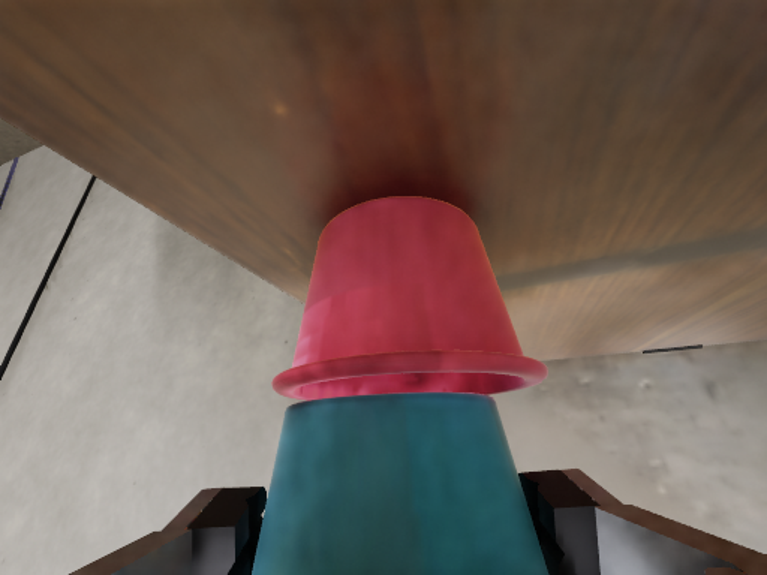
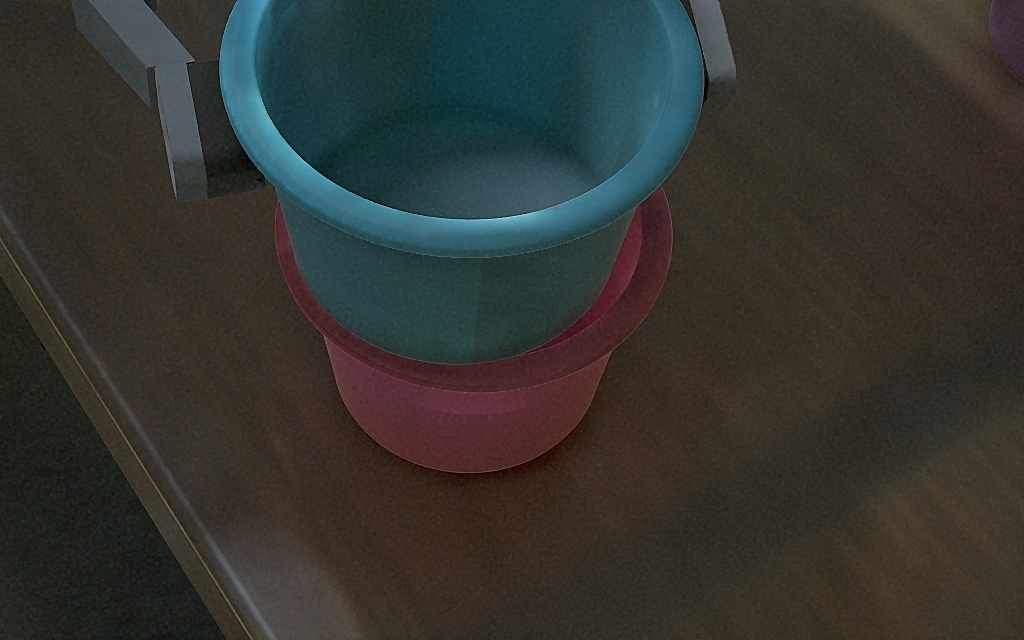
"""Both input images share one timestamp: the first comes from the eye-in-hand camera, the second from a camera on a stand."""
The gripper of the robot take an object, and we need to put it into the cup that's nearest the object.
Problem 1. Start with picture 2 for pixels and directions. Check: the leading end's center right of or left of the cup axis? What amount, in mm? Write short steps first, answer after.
Leading end at (454, 232), cup at (474, 217)
Gap along the axis ≈ 2.4 mm
Pushed straight in, it lands at (454, 240)
Its miss has a component of 19.2 px left
Scale that way ≈ 5.66 px/mm
Offset = 19.2 / 5.66 = 3.4 mm
Answer: Left, 3.4 mm

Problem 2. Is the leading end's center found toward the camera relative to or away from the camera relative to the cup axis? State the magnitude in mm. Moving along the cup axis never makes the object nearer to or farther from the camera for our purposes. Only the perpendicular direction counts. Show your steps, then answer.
Picture 2: leading end at (454, 232), cup at (474, 217)
Picture 1: leading end at (390, 403), cup at (407, 391)
Let g be the gap along the axis, d the offset away from picture 2's camera, and s the offset to the right in picture 2
s ≈ -3.4 mm
In picture 2 it looks -2.8 mm out along the axis: 0.62 g + 0.79 d + 0.01 s = -2.8
In picture 1 it looks 2.8 mm out along the axis: 0.99 g - 0.1 d + 0.04 s = 2.8
Solving: g = 2.4 mm, d = -5.4 mm
Answer: Toward, 5.4 mm

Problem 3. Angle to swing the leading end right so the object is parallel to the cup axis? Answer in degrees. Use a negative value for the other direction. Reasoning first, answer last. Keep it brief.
Leading end at (454, 232)
30 mm back along its center line: (460, 120)
If it were straight, that would be at (459, 119)
The difference has a component of 1.2 px right
At about 6.19 px/mm, that's 1.2 / 6.19 = 0.2 mm
Its rear end leans asin(0.2 / 30) = 0° that way
Answer: 0
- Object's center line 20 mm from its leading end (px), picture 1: (394, 485)
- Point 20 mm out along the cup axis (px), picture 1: (412, 476)
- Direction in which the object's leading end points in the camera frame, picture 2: [-0.06, 0.57, 0.82]
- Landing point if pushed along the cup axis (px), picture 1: (389, 394)
